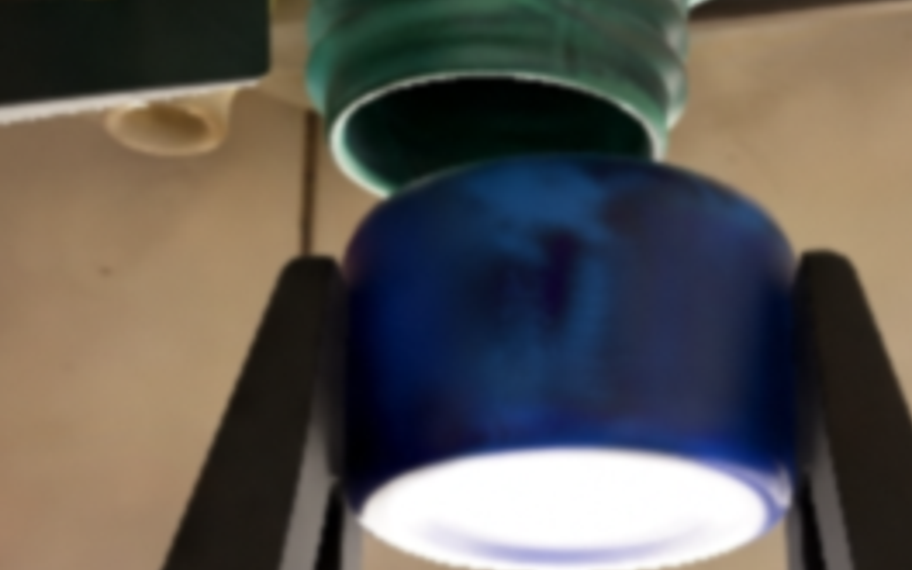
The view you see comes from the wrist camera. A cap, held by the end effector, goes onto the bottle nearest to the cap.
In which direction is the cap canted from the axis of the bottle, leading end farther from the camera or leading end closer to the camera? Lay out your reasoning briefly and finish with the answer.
If it were straight, the cap would be seen about 68° from end-on
It's seen about 63° from end-on
Its tail end leans 68 - 63 = 5° closer to the camera, so its leading end points farther from the camera
=> Farther

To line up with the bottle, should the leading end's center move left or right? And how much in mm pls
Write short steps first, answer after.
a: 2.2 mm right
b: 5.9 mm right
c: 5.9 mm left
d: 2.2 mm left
Leading end at (571, 265), bottle at (497, 151)
Gap along the axis ≈ 9.9 mm
Pushed straight on, it lands at (572, 150)
Its miss has a component of 74.7 px right
Scale that way ≈ 12.63 px/mm
Offset = 74.7 / 12.63 = 5.9 mm
=> c
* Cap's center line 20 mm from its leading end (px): (571, 514)
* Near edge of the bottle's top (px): (494, 67)
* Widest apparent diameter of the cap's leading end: 453 px
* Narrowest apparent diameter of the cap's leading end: 206 px
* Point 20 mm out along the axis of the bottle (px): (491, 392)
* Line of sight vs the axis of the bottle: 64 degrees
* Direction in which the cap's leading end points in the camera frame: [-0.03, -0.90, 0.44]
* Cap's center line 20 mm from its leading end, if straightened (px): (570, 520)
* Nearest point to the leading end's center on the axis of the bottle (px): (494, 267)
